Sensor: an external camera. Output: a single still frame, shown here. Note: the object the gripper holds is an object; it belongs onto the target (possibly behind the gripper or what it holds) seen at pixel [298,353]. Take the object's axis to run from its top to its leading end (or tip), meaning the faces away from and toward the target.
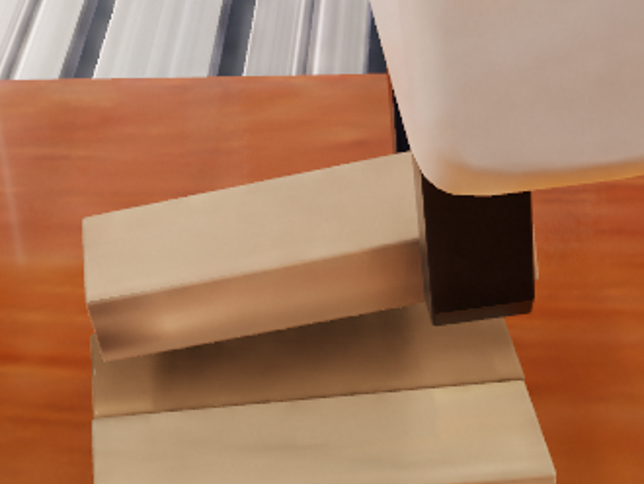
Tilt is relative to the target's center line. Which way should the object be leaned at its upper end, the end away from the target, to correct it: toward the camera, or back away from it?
Back away from it
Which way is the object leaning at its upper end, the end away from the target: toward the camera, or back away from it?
Toward the camera
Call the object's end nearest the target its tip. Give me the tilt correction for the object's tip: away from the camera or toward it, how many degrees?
Toward the camera, 4°
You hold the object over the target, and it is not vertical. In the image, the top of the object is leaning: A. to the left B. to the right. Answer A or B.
A
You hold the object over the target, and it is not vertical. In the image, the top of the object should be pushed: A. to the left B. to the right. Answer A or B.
B
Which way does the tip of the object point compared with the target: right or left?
Right
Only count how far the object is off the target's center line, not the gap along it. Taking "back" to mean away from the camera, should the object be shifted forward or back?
forward
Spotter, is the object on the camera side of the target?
No
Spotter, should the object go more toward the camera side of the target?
Yes
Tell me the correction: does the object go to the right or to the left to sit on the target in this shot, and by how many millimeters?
To the left, 2.4 millimeters
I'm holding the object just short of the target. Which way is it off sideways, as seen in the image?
Right.
